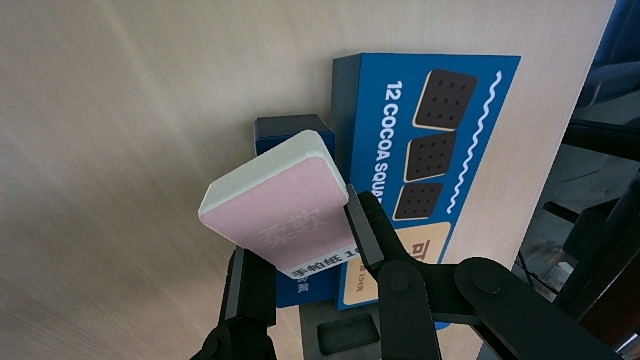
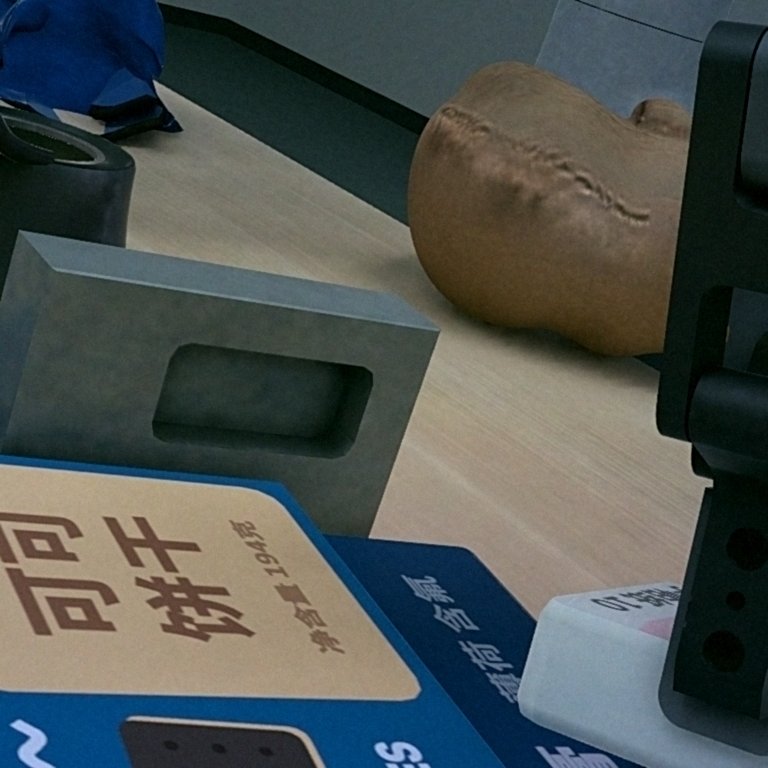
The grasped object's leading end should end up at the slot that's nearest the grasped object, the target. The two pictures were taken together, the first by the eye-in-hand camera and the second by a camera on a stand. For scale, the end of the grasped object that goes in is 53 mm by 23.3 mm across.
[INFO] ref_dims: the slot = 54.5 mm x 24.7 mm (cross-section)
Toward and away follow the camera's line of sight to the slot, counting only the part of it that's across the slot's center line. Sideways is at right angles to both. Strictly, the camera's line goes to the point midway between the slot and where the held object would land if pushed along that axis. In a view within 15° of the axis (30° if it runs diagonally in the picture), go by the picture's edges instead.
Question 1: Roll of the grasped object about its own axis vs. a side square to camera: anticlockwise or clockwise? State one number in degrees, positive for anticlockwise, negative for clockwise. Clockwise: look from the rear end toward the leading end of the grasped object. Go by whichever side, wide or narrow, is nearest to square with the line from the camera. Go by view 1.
-25
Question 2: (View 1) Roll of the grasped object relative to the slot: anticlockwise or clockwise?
clockwise
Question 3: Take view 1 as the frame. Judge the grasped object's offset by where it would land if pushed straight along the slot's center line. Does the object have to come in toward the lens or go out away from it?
out
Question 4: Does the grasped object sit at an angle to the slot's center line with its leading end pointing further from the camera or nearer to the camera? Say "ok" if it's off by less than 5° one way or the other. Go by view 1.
further
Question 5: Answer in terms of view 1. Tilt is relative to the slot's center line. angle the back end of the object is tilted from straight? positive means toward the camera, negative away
+15°
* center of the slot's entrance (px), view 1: [347, 332]
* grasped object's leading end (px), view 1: [331, 251]
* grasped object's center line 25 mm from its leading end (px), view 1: [313, 229]
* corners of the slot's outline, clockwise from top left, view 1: [315, 325], [370, 311], [381, 341], [320, 357]
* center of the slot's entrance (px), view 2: [266, 403]
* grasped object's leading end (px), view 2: [585, 640]
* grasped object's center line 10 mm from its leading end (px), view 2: [633, 660]
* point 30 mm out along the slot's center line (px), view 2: [322, 460]
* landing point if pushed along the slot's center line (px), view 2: [320, 391]
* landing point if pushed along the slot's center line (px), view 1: [334, 342]
